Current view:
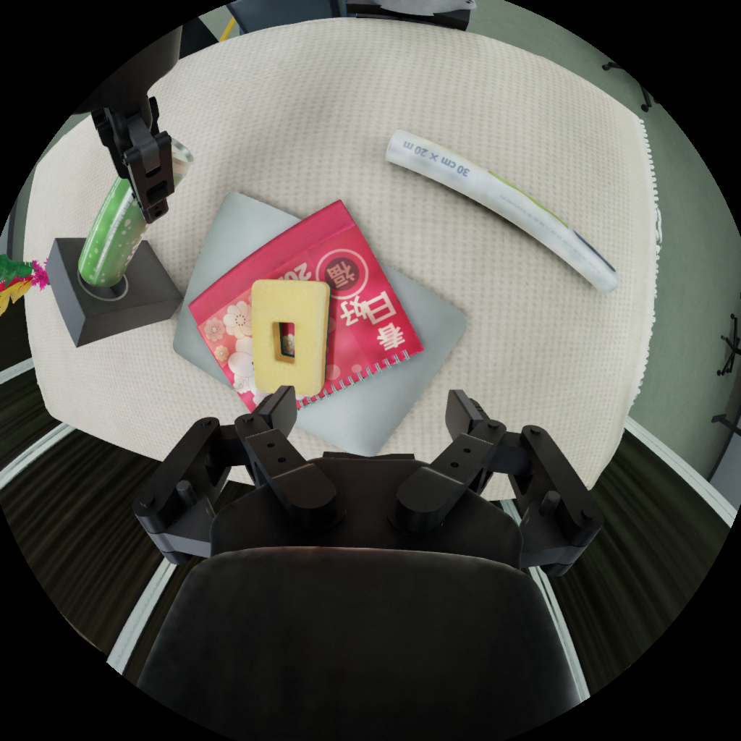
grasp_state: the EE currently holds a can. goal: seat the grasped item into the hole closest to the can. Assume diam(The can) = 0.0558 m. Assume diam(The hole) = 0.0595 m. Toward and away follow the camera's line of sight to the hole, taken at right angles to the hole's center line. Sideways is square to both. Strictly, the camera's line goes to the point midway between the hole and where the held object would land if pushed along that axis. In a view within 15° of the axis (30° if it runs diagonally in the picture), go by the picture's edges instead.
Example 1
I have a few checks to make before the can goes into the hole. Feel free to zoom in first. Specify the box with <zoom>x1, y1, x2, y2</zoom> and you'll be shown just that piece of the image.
<zoom>10, 120, 230, 340</zoom>
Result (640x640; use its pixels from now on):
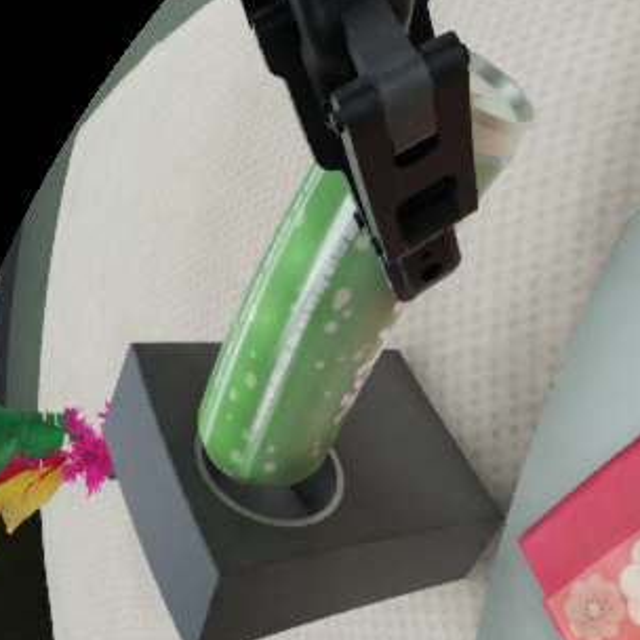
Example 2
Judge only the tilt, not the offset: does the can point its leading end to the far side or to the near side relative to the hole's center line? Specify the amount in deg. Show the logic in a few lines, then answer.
Leading end at (259, 441)
50 mm back along its center line: (309, 327)
If it were straight, that would be at (317, 325)
The difference has a component of 5.0 px to the near side
At about 1.49 px/mm, that's 5.0 / 1.49 = 3.4 mm
Its back end leans asin(3.4 / 50) = 4° that way, so its leading end points to the far side
Answer: far side, 4°
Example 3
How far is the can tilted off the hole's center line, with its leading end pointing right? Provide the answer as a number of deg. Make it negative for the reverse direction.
2
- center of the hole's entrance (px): (271, 460)
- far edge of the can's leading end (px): (277, 402)
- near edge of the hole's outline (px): (250, 511)
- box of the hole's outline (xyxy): [202, 406, 337, 520]
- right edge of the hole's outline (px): (336, 491)
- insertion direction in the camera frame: [-0.79, 0.58, 0.22]
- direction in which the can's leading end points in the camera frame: [-0.79, 0.53, 0.29]
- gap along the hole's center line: 2.3 mm
